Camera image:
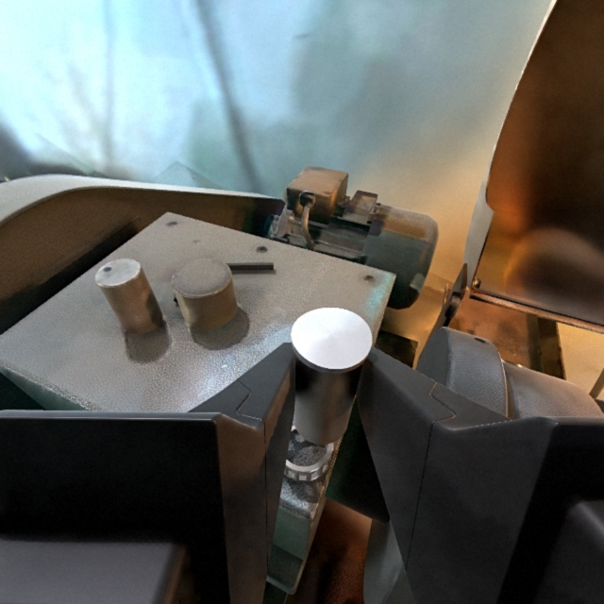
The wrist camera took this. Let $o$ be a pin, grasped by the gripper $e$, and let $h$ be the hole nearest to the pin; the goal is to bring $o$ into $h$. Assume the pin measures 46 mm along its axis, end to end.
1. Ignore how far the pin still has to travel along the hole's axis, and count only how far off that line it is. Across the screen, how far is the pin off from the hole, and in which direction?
5.6 mm to the right
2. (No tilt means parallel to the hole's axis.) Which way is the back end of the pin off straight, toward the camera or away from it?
Away from the camera, by 3°.
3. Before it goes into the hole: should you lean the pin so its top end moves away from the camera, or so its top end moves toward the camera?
toward
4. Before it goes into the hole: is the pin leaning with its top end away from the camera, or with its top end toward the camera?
away
